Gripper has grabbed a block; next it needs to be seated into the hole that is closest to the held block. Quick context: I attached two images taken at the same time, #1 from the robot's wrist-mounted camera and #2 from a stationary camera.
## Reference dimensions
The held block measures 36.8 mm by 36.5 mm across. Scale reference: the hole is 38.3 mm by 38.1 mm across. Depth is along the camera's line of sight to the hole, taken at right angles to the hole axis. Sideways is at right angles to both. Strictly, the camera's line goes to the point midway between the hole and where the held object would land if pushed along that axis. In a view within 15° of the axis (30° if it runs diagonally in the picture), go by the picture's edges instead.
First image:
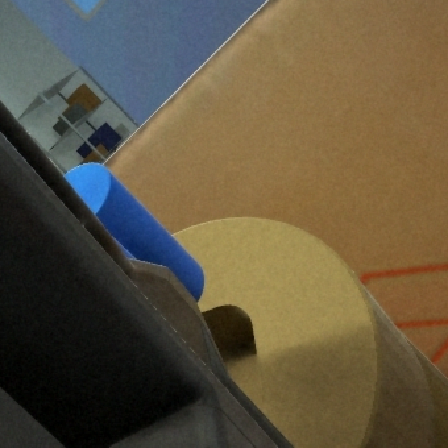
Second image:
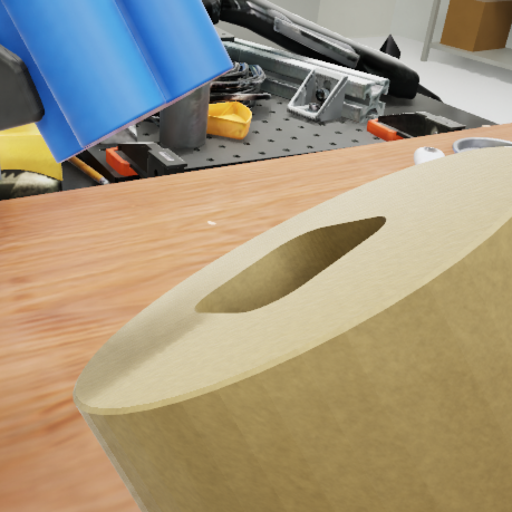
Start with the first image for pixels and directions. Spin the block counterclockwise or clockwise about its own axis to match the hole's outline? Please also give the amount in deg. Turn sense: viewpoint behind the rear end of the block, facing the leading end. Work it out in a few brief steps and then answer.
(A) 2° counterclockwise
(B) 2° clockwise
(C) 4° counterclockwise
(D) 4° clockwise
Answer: Across its leading end, its midline runs from (80, 358) to (209, 307)
Matched to the hole, that would run from (80, 356) to (209, 309)
So it's rolled about 2° counterclockwise
Answer: B

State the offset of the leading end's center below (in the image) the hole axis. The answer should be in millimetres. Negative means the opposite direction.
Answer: +0.3

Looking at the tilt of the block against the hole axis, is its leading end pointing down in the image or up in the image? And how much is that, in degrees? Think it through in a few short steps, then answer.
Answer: Leading end at (142, 334)
10 mm back along its center line: (118, 314)
If it were straight, that would be at (119, 315)
The difference has a component of 1.1 px up in the image
At about 4.39 px/mm, that's 1.1 / 4.39 = 0.3 mm
Its rear end leans asin(0.3 / 10) = 2° that way, so its leading end points down in the image
Answer: Down, 2°

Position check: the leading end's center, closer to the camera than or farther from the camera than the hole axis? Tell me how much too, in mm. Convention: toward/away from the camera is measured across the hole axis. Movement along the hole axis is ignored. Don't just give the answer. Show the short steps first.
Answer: The first image: leading end at (142, 334), hole at (196, 375)
The second image: leading end at (142, 117), hole at (285, 265)
Let g be the gap along the axis, d the offset away from the first image's camera, and s the offset downward in the first image
s ≈ 0.3 mm
In the first image it looks 15.7 mm out along the axis: 0.61 g + 0.79 d = 15.7
In the second image it looks 41.8 mm out along the axis: 0.98 g - 0.07 d + 0.21 s = 41.8
Solving: g = 41.7 mm, d = -12.3 mm
Answer: Closer, 12.3 mm

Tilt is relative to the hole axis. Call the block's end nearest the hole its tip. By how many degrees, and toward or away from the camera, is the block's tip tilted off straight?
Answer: 2 degrees, toward the camera.

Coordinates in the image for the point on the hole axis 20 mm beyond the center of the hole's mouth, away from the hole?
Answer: (159, 346)

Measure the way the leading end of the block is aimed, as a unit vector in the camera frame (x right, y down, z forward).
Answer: [0.57, 0.58, 0.58]

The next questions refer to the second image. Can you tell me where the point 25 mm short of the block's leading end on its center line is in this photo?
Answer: (85, 7)

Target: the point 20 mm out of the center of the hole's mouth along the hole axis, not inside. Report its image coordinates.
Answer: (240, 183)

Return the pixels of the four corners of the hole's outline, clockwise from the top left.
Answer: (180, 313), (300, 231), (406, 210), (264, 313)

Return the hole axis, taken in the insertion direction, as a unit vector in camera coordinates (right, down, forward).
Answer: [0.49, 0.86, 0.15]

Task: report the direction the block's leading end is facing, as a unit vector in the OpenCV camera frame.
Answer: [0.46, 0.87, 0.19]

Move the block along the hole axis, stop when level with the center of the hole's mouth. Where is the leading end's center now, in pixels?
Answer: (236, 286)

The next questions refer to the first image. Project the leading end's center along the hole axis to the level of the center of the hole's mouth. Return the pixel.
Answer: (225, 399)
